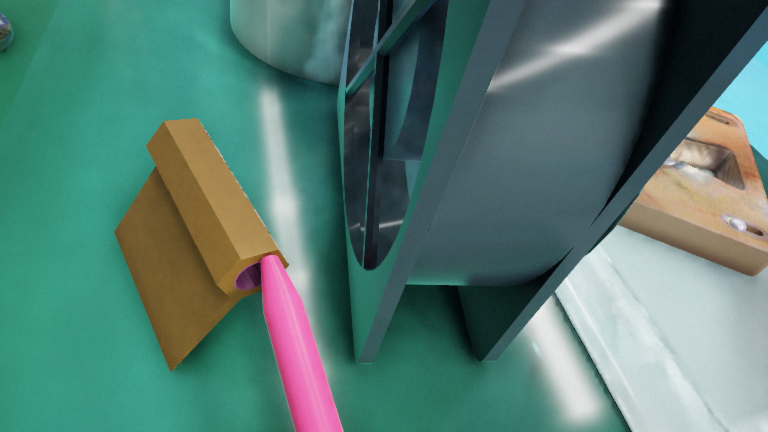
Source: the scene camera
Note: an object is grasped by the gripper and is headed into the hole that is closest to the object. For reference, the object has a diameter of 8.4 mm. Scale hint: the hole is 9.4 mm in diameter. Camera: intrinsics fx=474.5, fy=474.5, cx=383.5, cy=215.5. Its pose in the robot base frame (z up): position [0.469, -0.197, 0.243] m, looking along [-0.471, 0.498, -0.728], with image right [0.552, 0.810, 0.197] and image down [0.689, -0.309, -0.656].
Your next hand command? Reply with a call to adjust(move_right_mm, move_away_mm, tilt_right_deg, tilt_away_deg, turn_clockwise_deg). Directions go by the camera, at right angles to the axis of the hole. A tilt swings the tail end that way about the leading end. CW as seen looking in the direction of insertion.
adjust(-4.3, 4.7, 12, -3, 0)
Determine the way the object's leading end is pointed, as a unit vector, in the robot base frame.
[-0.97, 0.19, 0.12]
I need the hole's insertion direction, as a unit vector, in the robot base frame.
[-1.00, 0.00, 0.00]
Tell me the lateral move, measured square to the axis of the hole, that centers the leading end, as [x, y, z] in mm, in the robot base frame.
[0.0, -2.8, -5.7]
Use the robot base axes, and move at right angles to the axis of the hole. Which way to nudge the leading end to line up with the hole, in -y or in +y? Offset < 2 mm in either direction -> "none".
-y
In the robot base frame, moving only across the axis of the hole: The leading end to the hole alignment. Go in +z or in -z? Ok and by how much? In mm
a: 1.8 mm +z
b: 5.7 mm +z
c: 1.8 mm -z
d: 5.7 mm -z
d
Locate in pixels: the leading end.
(269, 259)
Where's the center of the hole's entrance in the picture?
(255, 275)
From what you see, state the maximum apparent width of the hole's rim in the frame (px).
42 px
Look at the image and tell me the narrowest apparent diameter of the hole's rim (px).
21 px
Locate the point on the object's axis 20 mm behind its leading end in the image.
(293, 343)
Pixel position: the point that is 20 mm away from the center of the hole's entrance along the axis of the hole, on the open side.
(295, 346)
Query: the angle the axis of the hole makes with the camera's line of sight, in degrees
59°
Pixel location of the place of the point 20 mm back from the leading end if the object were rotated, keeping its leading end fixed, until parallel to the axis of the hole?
(312, 331)
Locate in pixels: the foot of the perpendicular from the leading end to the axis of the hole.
(257, 278)
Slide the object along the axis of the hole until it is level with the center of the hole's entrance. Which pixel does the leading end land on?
(267, 256)
